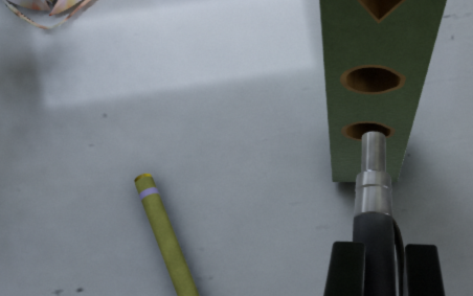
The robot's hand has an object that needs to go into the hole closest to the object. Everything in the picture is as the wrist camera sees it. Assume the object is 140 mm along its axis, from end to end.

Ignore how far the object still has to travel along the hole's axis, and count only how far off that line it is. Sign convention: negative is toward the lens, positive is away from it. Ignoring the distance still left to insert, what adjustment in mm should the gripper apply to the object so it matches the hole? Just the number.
11
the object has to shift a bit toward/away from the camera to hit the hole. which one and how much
away, 11 mm
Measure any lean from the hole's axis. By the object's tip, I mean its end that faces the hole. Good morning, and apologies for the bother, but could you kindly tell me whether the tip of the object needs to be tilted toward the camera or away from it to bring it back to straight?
Toward
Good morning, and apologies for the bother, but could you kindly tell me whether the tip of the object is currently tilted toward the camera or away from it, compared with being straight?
Away
